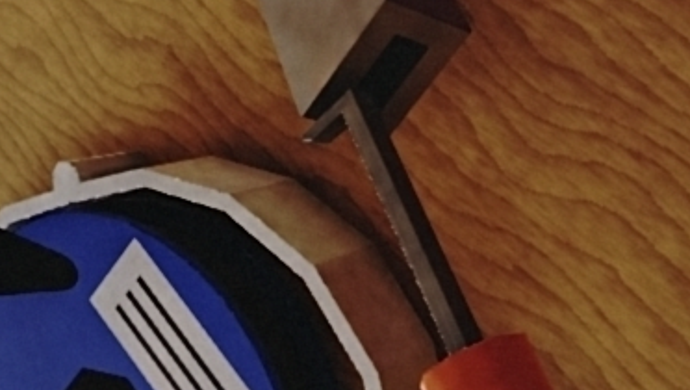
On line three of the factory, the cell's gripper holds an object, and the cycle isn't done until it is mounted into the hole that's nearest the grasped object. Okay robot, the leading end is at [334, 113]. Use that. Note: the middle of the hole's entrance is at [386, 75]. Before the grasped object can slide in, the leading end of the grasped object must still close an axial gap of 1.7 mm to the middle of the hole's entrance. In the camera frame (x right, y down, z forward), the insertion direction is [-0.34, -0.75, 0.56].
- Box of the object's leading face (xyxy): [298, 86, 370, 137]
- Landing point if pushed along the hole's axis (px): [331, 106]

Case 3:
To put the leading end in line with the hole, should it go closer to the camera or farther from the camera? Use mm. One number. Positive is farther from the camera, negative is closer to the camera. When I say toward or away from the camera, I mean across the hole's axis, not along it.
-2

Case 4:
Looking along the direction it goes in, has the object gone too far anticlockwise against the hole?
No

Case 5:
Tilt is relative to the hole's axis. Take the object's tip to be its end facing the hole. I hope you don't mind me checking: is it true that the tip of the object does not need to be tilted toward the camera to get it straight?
Yes

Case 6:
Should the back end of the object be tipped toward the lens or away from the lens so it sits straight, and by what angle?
Toward the lens, 15°

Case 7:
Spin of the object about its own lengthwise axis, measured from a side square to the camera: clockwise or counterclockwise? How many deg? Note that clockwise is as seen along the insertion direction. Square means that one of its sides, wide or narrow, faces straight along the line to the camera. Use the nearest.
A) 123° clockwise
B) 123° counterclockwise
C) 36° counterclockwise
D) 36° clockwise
C
